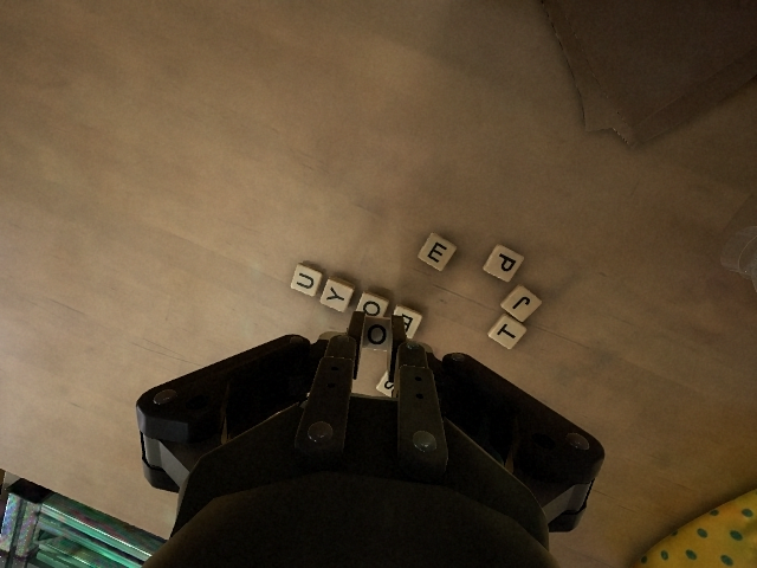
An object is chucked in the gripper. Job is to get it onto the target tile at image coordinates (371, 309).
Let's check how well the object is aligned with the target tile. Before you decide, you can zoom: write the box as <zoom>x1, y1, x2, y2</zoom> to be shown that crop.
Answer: <zoom>340, 260, 460, 380</zoom>
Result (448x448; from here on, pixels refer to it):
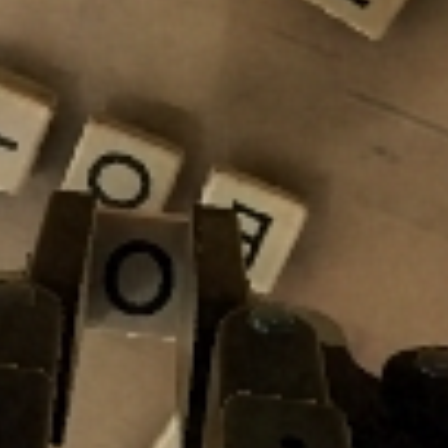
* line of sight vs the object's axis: 15 deg

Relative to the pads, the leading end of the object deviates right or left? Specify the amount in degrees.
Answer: Hard to tell from this view: somewhere between 23 deg left and 14 deg right. A closer look or another angle would help.
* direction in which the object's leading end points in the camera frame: [0.05, -0.11, 0.99]
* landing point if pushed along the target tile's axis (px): (157, 200)

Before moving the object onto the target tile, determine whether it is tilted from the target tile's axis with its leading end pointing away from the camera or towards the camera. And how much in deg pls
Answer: Unclear from this view: somewhere between 8 deg towards and 19 deg away. I'd look again from closer, or from another side.
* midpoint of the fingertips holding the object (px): (139, 263)
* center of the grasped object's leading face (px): (138, 269)

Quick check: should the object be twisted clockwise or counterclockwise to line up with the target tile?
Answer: clockwise
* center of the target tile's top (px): (118, 183)
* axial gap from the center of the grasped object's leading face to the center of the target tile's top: 31.0 mm
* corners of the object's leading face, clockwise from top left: (85, 203), (205, 217), (192, 335), (73, 321)

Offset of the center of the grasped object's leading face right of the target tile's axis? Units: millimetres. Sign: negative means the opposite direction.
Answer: +7.9

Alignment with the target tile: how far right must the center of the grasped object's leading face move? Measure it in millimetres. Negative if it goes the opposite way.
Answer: -7.9

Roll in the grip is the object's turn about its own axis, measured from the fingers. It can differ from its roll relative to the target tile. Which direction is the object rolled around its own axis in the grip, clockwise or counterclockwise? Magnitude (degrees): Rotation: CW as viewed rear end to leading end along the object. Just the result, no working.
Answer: 1 deg counterclockwise

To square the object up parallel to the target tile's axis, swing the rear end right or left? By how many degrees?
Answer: Unclear from this view: somewhere between 8 deg left and 20 deg right. I'd look again from closer, or from another side.
